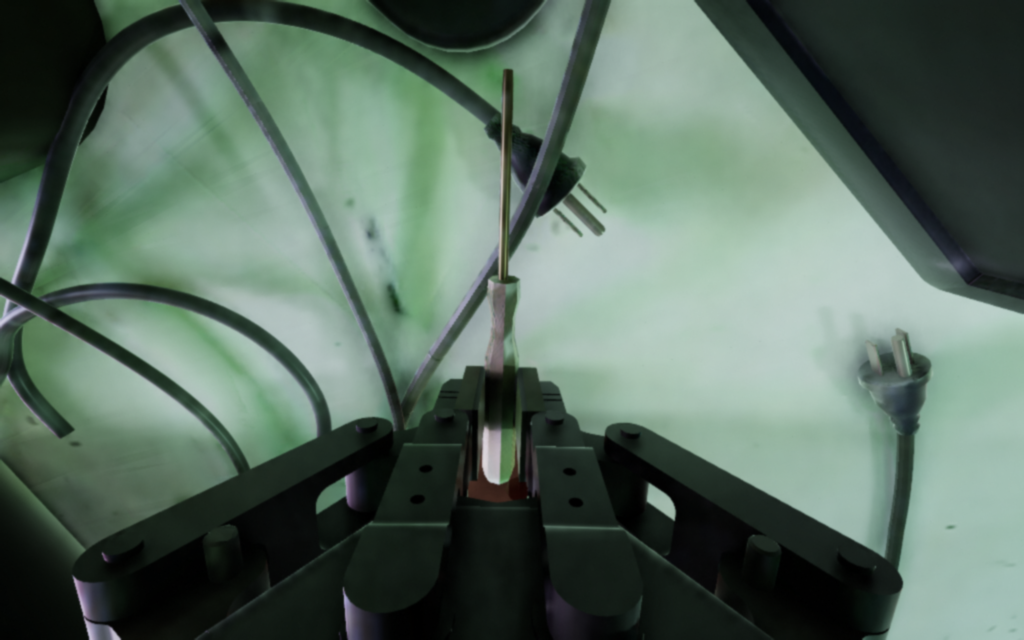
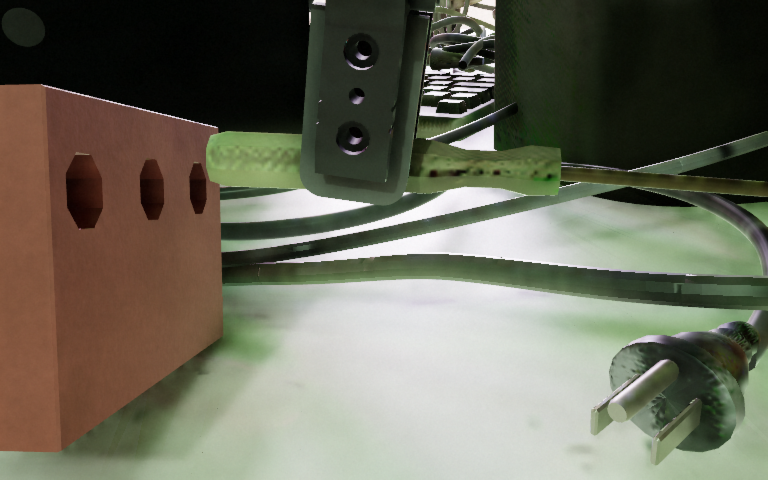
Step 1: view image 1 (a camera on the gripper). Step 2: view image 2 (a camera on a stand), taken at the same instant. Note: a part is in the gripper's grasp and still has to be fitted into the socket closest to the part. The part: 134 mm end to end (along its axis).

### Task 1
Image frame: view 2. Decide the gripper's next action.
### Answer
Swing the part's rear end 2 deg up in the image, pivoting on its leading end. Shift the part 6.5 mm down in the image and 7.6 mm toward the camera. Then push it straight in.
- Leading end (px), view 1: [498, 474]
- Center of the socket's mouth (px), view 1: [521, 488]
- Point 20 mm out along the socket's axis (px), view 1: [522, 447]
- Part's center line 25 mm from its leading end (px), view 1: [499, 417]
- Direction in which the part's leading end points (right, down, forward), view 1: [-0.03, 0.93, 0.36]
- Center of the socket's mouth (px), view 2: [152, 189]
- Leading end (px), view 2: [213, 158]
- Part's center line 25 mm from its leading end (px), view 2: [323, 162]
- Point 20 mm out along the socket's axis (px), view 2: [243, 188]
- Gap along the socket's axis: 11.1 mm
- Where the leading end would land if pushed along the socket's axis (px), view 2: [165, 159]
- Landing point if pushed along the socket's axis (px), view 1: [498, 497]
